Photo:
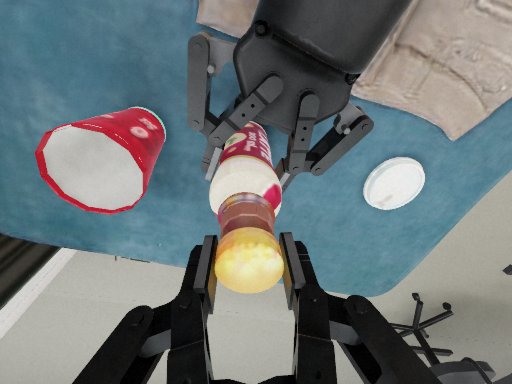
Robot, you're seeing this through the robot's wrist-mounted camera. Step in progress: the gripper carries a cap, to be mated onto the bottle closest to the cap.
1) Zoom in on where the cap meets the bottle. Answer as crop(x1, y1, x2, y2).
crop(190, 180, 310, 300)
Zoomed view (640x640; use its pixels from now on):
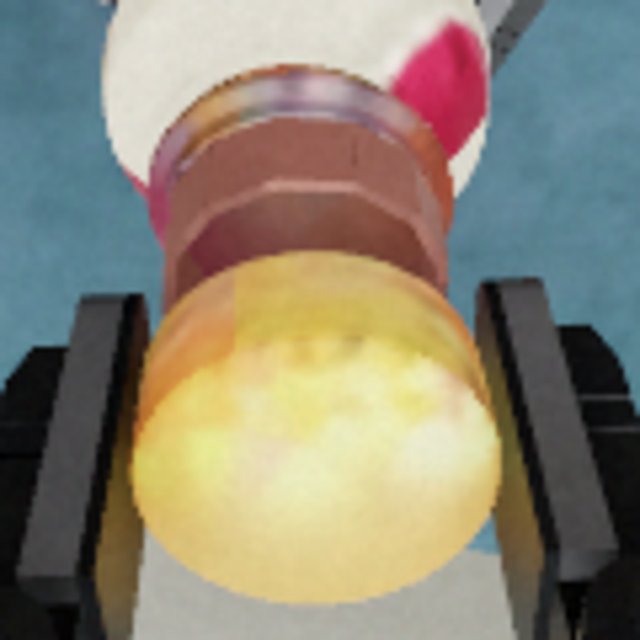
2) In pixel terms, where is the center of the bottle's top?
[305, 293]
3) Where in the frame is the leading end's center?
[310, 380]
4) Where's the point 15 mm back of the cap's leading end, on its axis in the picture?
[313, 477]
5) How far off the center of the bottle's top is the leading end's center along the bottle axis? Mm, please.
4.4 mm
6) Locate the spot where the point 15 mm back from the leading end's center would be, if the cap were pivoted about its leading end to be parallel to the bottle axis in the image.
[315, 488]
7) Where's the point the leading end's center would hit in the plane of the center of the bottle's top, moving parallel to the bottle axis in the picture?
[309, 352]
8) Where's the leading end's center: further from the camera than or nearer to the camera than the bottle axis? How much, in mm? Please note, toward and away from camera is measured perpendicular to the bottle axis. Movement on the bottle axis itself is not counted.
further, 9.4 mm
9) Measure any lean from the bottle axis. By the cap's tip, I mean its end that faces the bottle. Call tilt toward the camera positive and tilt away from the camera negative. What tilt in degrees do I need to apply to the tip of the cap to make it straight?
+6°
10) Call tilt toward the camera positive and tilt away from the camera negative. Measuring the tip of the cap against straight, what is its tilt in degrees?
-6°
